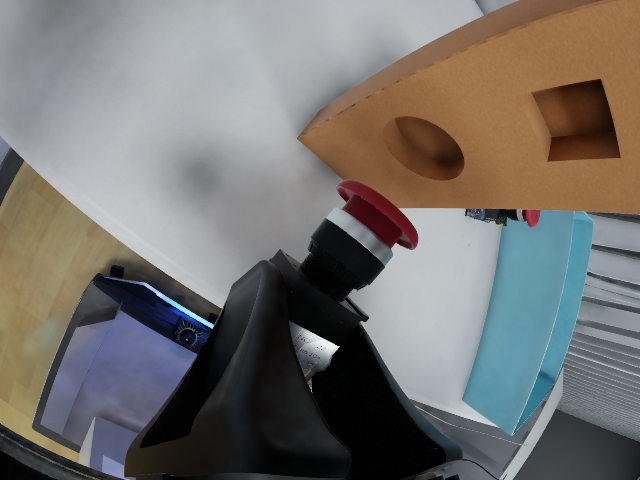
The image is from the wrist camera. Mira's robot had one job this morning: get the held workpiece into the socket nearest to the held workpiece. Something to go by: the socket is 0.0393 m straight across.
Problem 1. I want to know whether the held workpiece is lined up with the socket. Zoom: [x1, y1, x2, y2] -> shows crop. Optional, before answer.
[170, 0, 560, 390]
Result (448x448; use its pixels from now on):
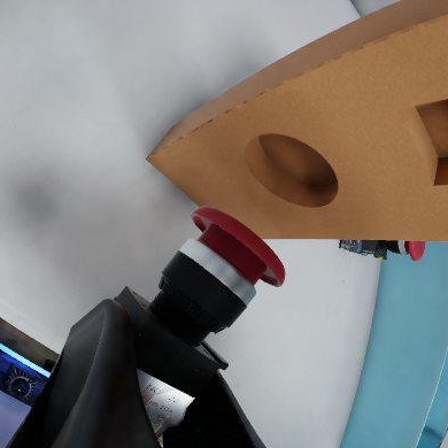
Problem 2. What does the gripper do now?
Swing the held workpiece's back end 8° right and 10° toward the camera, pivoting on its leading end. Move the held workpiece 2.2 mm right and 2.9 mm away from the camera. Then slide it straight in.
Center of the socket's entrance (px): [289, 173]
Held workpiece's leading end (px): [245, 237]
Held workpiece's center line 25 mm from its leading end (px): [198, 296]
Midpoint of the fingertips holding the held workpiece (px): [149, 349]
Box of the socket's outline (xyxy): [244, 133, 338, 207]
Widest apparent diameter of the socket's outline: 103 px
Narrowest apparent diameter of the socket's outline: 60 px
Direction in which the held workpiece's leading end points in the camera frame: [0.63, -0.77, -0.01]
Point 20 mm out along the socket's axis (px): [267, 212]
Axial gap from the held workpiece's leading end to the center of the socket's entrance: 34.2 mm
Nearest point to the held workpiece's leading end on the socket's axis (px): [249, 244]
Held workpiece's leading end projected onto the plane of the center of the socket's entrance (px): [287, 166]
